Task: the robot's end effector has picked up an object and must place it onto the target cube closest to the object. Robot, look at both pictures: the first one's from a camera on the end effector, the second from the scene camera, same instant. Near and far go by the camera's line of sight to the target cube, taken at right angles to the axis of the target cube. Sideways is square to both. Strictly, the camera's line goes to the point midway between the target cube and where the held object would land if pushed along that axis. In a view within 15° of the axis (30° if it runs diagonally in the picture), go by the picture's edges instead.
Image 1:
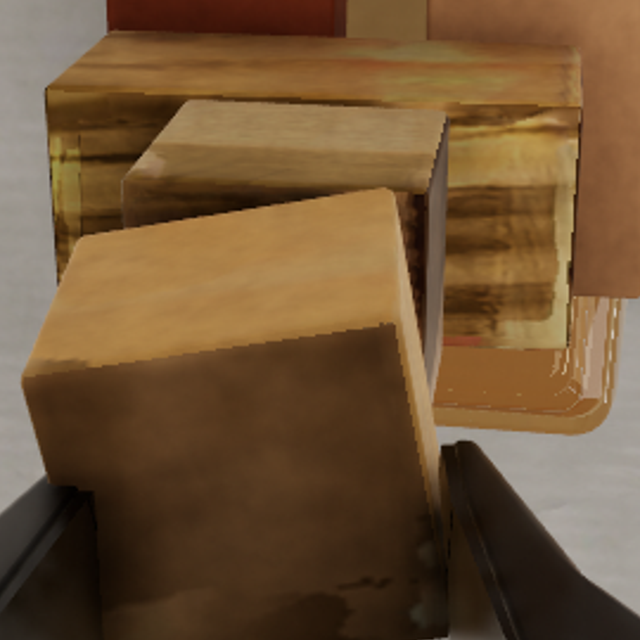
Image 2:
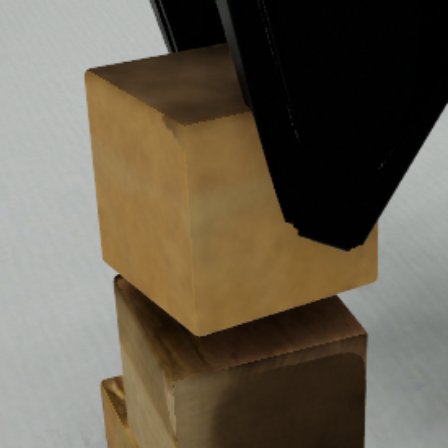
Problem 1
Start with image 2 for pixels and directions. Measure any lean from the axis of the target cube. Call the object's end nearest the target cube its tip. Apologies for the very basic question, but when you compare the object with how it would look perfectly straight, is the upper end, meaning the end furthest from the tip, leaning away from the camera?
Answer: Yes
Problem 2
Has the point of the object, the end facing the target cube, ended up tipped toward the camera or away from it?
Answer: Toward the camera
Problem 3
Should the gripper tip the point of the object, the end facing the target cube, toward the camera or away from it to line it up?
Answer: Away from it
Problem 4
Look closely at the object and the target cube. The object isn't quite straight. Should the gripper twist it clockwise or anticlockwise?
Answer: clockwise
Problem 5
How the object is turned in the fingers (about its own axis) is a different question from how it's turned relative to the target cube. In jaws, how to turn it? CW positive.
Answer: +9°
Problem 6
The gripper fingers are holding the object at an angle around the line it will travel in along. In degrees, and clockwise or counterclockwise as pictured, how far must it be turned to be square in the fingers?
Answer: 9 degrees, clockwise
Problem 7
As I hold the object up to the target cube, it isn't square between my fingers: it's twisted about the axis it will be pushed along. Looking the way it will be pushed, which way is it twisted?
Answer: Counterclockwise
